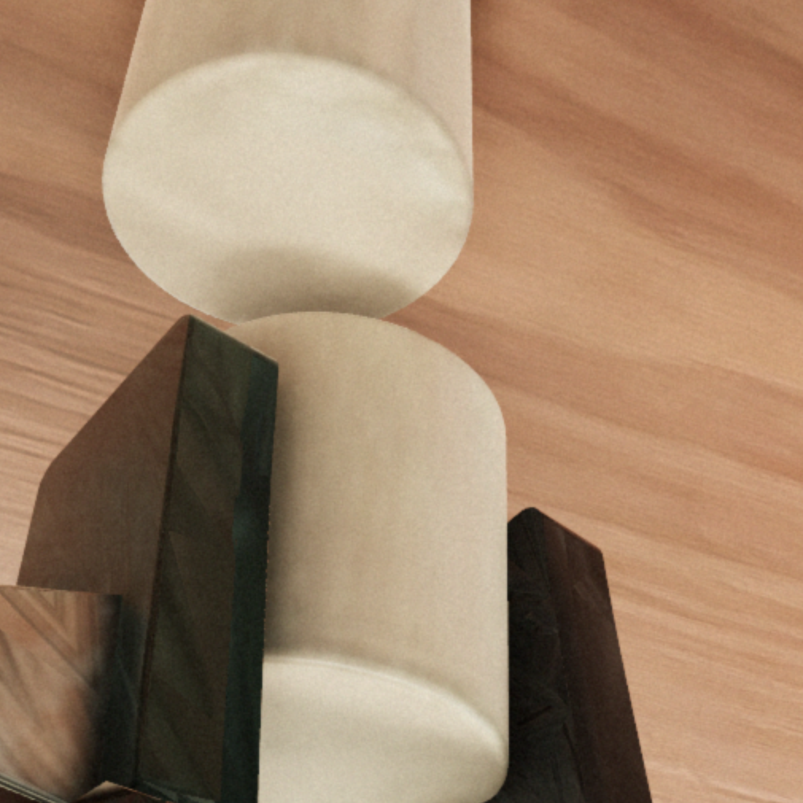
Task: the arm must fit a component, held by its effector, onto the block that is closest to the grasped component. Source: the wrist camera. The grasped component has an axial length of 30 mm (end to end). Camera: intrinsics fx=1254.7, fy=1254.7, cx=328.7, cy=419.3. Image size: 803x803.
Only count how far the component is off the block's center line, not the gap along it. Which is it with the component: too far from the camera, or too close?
Too far from the camera, 16 mm.
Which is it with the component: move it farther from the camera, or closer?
Move it closer to the camera, 16 mm.
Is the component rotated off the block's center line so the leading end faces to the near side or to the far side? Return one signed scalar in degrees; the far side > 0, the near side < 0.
3
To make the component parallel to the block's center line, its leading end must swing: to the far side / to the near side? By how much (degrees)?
3 degrees to the near side
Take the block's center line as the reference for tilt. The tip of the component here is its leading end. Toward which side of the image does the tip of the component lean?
Right
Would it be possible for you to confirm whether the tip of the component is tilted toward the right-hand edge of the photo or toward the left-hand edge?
It is tilted toward the right-hand edge.
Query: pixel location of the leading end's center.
(332, 430)
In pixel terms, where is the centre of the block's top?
(286, 213)
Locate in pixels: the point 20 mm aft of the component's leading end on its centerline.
(310, 637)
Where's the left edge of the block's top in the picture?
(99, 198)
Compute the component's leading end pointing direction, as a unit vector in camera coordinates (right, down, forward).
[0.08, -0.75, 0.65]
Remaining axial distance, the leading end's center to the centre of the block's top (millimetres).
8 mm
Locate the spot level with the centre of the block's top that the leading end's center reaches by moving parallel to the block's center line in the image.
(336, 355)
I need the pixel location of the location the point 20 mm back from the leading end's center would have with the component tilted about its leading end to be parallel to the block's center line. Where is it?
(319, 645)
